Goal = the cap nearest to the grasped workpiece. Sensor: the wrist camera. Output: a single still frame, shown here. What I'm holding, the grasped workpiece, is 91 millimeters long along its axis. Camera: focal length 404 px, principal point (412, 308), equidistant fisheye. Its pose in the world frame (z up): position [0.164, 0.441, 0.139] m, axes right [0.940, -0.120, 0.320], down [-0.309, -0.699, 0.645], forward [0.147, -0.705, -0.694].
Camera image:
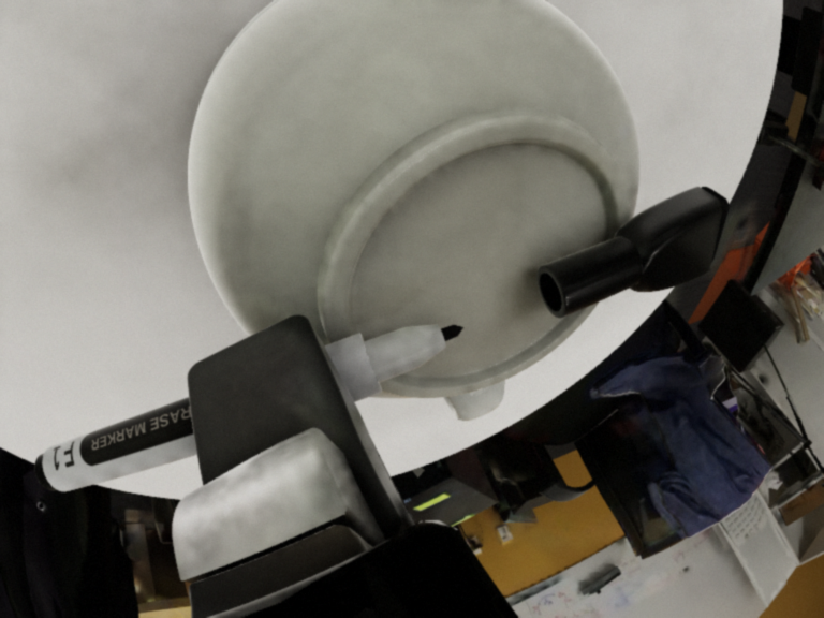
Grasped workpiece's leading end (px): (464, 327)
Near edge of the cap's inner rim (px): (558, 288)
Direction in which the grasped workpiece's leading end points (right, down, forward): [0.93, -0.34, 0.11]
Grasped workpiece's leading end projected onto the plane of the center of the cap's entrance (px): (556, 290)
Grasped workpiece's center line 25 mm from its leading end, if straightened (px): (319, 381)
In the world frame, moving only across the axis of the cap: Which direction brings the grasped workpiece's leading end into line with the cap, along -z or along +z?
-z
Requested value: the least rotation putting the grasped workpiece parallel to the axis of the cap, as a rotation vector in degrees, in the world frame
[0, 0, 1]
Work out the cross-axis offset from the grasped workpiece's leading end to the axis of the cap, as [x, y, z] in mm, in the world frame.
[0.1, -1.9, -1.7]
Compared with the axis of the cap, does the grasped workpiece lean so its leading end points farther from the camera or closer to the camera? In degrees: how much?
0.6° farther
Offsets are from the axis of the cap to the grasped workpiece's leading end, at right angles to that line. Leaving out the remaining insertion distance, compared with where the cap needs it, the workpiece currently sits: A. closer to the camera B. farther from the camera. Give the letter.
A
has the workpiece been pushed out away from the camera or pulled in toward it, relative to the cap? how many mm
pulled in toward the camera, 3 mm
